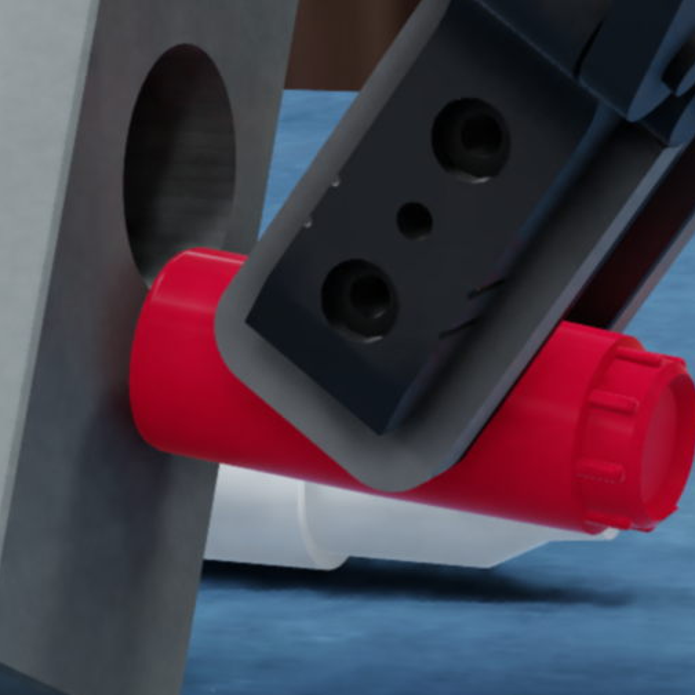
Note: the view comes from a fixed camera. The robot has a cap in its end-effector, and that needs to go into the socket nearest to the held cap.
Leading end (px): [176, 348]
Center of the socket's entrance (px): [180, 172]
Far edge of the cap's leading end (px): [220, 349]
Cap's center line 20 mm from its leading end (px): [397, 392]
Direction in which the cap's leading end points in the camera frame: [-0.89, -0.19, 0.41]
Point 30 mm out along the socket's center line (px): [516, 192]
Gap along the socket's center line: 3 mm
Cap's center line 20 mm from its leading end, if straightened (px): [400, 364]
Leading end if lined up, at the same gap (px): [214, 174]

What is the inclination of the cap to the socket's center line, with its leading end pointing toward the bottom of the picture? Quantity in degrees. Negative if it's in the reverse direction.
-6

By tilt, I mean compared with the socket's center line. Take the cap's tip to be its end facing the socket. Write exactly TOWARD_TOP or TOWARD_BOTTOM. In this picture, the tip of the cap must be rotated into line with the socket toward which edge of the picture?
TOWARD_BOTTOM

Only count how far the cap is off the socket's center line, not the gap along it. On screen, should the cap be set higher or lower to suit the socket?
higher

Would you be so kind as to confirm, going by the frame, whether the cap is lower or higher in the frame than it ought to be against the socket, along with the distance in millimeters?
Lower, 14 mm

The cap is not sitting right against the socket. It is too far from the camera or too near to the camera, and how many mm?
Too near to the camera, by 5 mm.

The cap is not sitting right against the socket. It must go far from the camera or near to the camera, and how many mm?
Far from the camera, by 5 mm.
